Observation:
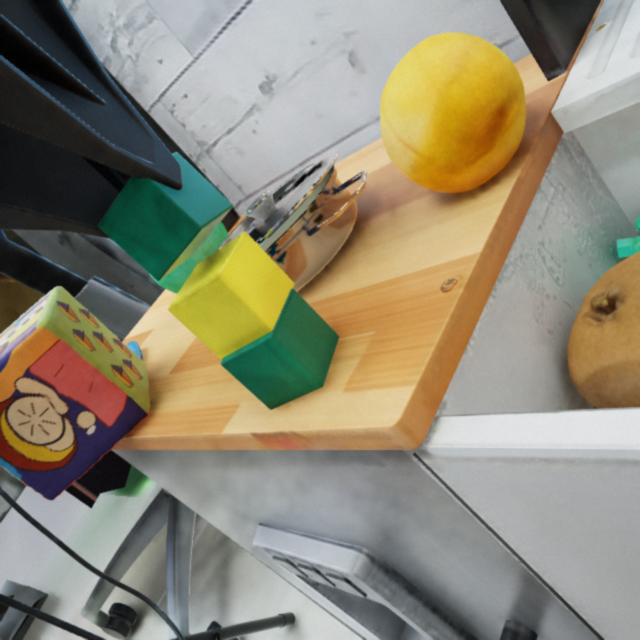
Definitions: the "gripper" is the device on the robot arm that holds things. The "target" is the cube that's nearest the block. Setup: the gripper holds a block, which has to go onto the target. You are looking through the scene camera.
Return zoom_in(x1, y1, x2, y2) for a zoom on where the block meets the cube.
zoom_in(100, 140, 290, 330)
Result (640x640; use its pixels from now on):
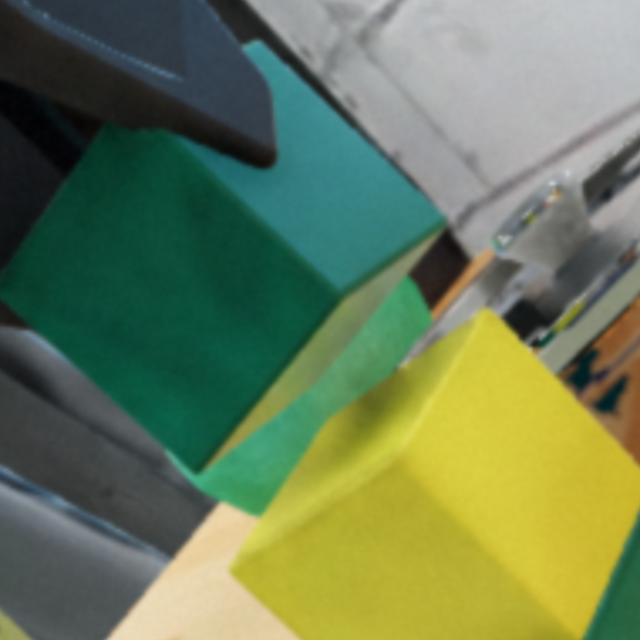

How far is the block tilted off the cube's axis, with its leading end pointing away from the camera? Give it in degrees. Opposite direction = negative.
-15

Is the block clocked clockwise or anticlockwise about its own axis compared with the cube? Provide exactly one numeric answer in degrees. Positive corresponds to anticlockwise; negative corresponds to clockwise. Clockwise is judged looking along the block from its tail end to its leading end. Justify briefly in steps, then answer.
Across its leading end, its midline runs from (257, 431) to (400, 258)
Matched to the cube, that would run from (267, 423) to (391, 264)
So it's rolled about 9° anticlockwise
Answer: 9

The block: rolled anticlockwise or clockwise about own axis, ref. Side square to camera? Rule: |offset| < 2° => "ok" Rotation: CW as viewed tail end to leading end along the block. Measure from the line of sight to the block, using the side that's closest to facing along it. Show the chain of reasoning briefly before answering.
Across its leading end, its midline runs from (257, 431) to (400, 258)
Square to the camera, that would run from (235, 443) to (417, 251)
So it's rolled about 32° clockwise
Answer: clockwise
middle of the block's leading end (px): (326, 347)
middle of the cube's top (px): (356, 435)
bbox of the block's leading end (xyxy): [194, 220, 453, 479]
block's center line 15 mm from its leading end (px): (223, 251)
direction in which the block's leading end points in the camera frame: [0.72, 0.68, 0.12]
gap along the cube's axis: 8.8 mm
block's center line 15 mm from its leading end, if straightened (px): (225, 247)
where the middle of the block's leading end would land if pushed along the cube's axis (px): (384, 403)
